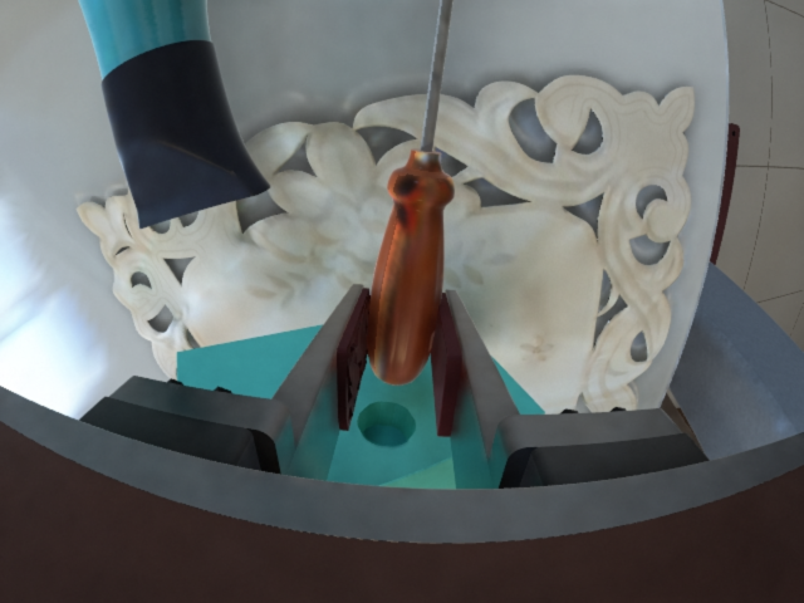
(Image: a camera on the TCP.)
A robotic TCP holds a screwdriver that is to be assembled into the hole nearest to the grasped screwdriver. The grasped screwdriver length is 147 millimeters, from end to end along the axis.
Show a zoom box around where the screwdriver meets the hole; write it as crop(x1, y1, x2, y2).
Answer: crop(190, 213, 580, 603)
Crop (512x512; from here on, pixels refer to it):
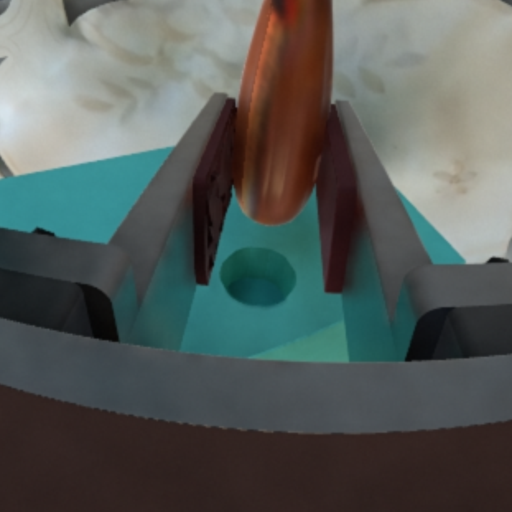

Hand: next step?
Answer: Swing the screwdriver's rear end 2.8° towards the camera, pivoting on its leading end. Then guide it straight in.

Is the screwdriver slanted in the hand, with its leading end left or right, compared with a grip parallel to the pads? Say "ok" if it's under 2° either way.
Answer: Left

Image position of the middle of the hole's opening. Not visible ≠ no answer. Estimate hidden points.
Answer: (258, 275)

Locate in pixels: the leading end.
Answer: (268, 212)

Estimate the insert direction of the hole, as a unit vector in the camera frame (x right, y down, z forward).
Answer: [-0.13, 0.83, 0.55]

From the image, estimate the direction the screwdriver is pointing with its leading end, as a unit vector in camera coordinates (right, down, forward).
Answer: [-0.12, 0.86, 0.50]

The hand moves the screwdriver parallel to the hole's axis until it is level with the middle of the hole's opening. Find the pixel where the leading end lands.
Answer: (258, 275)

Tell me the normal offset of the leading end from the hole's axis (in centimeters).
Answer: 0.02
